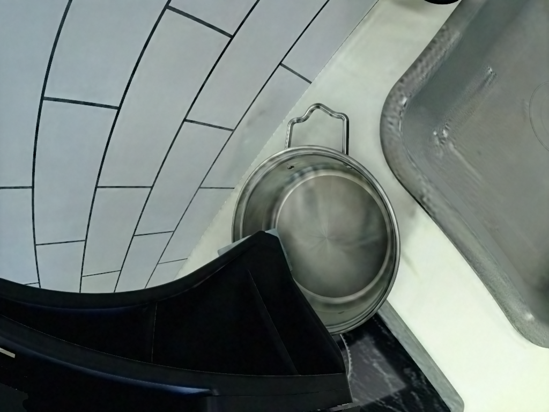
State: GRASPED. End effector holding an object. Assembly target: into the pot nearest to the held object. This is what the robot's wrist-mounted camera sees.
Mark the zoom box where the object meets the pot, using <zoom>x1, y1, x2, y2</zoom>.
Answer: <zoom>140, 70, 440, 370</zoom>
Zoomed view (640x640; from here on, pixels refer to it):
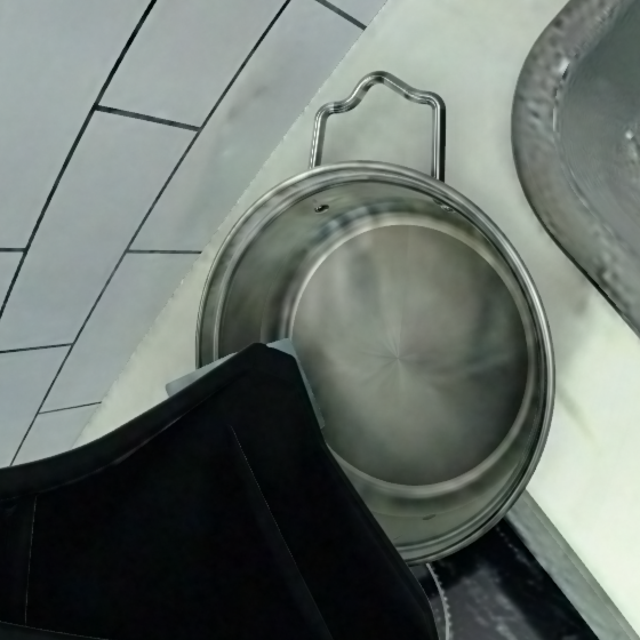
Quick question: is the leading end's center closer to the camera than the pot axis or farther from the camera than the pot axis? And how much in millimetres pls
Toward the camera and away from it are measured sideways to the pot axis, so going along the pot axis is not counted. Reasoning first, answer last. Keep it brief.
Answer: Leading end at (273, 395), pot at (341, 373)
Gap along the axis ≈ 2.3 mm
Pushed straight in, it lands at (278, 393)
Its miss has a component of 65.8 px farther from the camera
Scale that way ≈ 3.23 px/mm
Offset = 65.8 / 3.23 = 20.4 mm
Answer: Farther, 20.4 mm
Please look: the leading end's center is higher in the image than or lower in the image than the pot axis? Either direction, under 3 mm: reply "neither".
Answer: neither
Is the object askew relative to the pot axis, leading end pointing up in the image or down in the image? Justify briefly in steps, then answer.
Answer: Leading end at (273, 395)
10 mm back along its center line: (249, 405)
If it were straight, that would be at (247, 402)
The difference has a component of 3.4 px down in the image
At about 4.12 px/mm, that's 3.4 / 4.12 = 0.8 mm
Its back end leans asin(0.8 / 10) = 5° that way, so its leading end points up in the image
Answer: Up
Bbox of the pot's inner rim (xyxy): [200, 168, 543, 561]
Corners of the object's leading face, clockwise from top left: (223, 366), (290, 335), (327, 425), (257, 448)
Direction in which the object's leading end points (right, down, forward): [0.56, -0.10, 0.82]
